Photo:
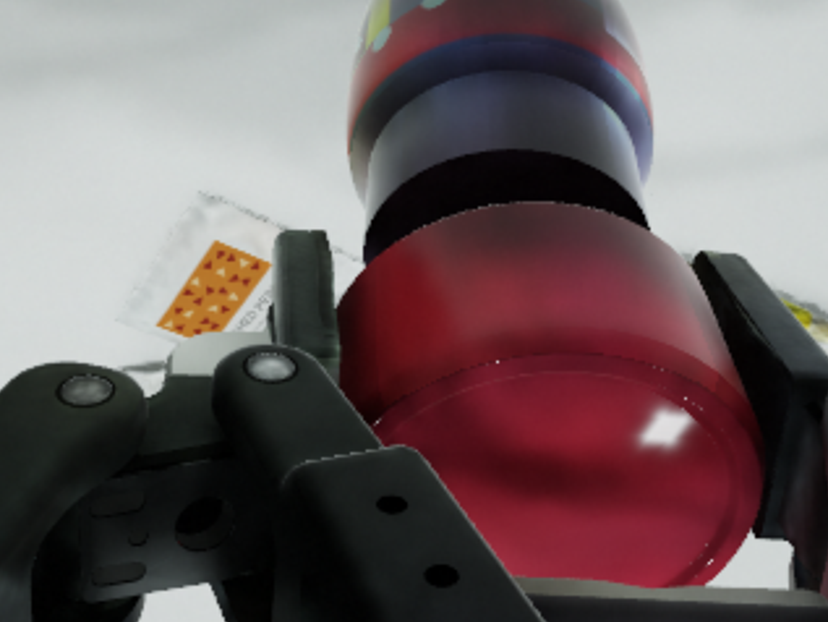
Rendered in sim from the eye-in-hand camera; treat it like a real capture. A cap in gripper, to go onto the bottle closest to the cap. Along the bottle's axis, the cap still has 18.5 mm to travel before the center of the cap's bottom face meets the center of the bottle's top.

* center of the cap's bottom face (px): (514, 356)
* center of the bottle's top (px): (506, 260)
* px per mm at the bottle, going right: 6.9
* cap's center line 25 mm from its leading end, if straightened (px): (528, 518)
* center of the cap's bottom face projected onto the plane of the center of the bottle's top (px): (506, 259)
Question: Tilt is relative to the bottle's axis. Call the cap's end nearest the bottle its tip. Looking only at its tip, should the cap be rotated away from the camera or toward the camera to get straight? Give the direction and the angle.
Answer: Toward the camera, 8°
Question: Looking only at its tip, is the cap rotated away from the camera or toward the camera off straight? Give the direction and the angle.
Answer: Away from the camera, 8°
